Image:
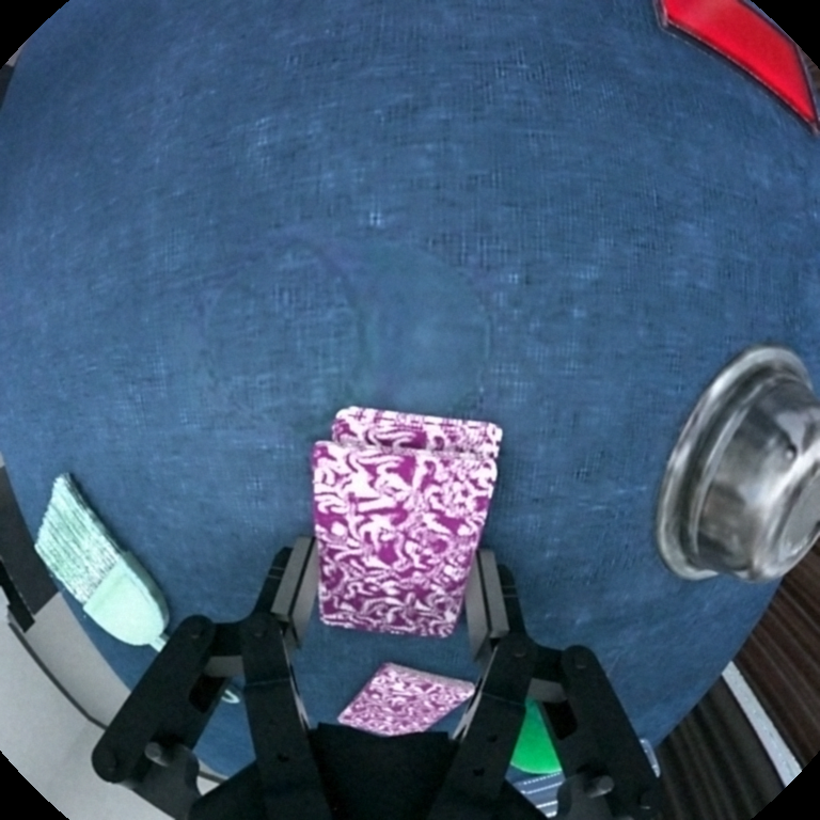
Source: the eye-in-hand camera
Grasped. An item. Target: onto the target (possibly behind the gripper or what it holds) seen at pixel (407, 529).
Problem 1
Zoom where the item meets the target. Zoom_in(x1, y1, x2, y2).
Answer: zoom_in(210, 270, 630, 690)
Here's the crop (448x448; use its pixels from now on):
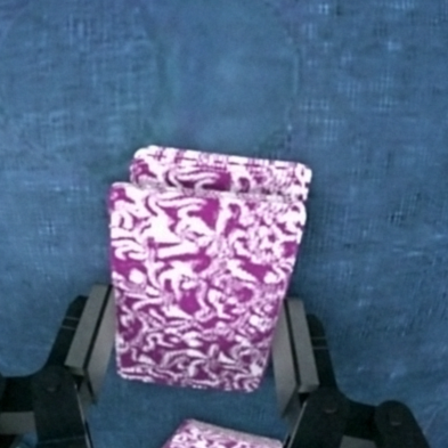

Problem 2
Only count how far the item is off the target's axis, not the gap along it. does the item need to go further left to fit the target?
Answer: no

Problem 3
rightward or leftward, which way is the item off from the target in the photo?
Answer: leftward

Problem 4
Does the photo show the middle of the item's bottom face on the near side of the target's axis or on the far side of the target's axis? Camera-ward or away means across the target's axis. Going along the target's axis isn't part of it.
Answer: far side

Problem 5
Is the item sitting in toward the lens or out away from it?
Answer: out

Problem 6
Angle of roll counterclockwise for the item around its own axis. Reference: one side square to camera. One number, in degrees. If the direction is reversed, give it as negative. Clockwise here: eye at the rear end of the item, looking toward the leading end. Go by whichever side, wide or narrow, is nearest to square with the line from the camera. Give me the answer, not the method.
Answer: 1

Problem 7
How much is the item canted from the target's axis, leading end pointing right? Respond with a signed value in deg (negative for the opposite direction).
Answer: -1

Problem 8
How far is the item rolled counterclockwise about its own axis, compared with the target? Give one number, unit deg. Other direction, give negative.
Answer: 1

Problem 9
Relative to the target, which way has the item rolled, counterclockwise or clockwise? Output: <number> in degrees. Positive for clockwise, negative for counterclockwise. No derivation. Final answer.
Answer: -1

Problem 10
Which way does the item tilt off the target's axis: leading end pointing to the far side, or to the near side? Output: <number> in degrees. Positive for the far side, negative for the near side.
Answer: -2

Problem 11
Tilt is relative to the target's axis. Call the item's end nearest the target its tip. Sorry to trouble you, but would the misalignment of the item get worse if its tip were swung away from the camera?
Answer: No

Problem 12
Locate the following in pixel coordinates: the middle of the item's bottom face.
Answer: [196, 302]

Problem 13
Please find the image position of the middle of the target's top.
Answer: [210, 276]

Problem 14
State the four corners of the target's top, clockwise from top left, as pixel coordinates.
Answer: [136, 152], [308, 169], [267, 363], [136, 350]

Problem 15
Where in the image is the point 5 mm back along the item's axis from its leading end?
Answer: [195, 311]

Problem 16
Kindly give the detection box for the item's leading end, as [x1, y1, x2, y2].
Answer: [110, 180, 300, 382]

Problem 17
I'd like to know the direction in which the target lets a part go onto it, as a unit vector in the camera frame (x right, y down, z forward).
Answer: [0.04, -0.28, 0.96]

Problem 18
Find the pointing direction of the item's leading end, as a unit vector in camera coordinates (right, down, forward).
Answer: [0.03, -0.31, 0.95]

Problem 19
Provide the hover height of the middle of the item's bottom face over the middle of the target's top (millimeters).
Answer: 11.2

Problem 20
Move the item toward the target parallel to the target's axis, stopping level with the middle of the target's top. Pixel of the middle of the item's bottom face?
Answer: [198, 284]

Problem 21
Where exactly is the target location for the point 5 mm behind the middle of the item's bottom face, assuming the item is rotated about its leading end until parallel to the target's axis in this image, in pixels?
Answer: [195, 311]
